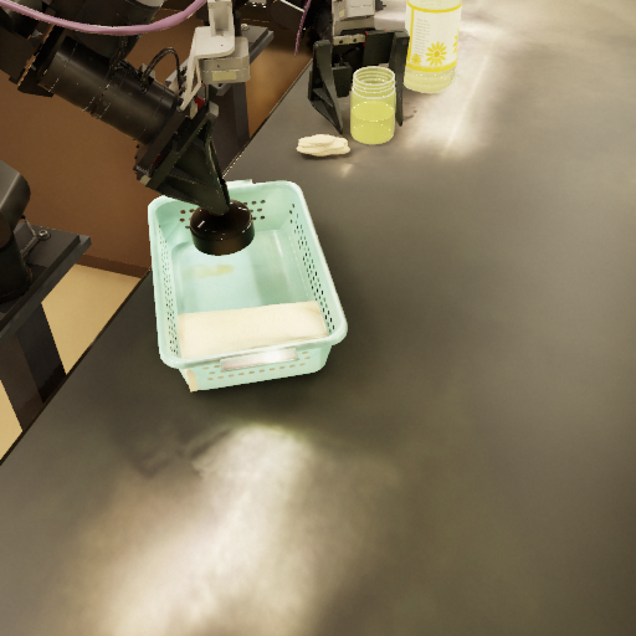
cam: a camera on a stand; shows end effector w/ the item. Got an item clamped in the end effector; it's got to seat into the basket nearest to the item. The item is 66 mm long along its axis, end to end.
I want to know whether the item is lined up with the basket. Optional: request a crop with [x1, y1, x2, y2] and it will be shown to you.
[30, 60, 390, 420]
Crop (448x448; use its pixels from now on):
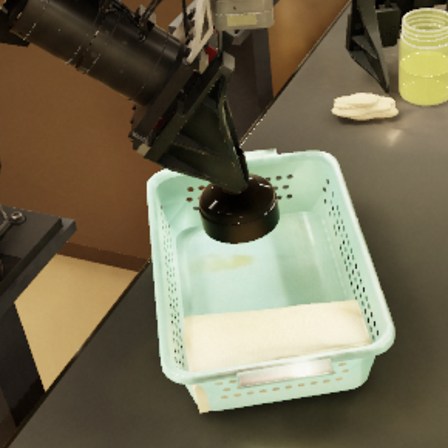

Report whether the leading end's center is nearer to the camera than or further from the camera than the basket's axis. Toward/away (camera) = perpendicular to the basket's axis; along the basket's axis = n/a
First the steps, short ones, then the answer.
Leading end at (241, 220), basket at (259, 248)
Gap along the axis ≈ 11.8 mm
Pushed straight in, it lands at (242, 231)
Its miss has a component of 18.9 px further from the camera
Scale that way ≈ 0.73 px/mm
Offset = 18.9 / 0.73 = 25.9 mm
Answer: Further
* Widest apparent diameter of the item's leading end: 78 px
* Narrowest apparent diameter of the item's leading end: 46 px
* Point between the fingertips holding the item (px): (246, 171)
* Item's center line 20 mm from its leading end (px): (237, 200)
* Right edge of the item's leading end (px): (279, 214)
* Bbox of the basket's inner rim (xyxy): [150, 150, 393, 376]
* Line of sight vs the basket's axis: 52°
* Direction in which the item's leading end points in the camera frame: [0.08, 0.72, 0.68]
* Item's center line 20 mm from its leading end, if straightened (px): (239, 200)
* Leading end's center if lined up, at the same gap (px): (258, 237)
